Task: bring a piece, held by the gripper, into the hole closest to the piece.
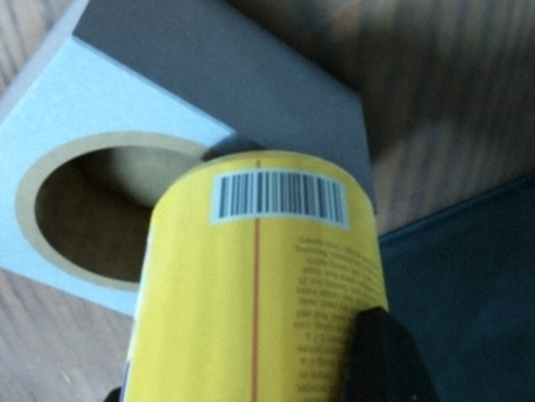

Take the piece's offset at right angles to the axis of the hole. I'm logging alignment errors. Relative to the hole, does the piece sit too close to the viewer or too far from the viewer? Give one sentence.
It sits too close to the viewer.
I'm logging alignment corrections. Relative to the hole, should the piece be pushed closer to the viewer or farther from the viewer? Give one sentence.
It should be pushed farther from the viewer.
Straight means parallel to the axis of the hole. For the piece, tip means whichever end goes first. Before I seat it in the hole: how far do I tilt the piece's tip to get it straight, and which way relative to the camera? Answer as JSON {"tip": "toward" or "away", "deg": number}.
{"tip": "away", "deg": 8}
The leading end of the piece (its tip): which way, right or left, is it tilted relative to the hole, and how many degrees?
Left, 3°
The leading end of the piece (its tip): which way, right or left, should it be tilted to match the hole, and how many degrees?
Right, 3°
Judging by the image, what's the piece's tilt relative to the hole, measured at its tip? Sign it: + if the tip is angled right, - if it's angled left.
-3°
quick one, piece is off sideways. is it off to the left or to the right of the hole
to the right
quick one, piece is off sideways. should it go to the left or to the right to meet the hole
to the left
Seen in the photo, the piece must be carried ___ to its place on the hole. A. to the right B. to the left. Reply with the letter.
B
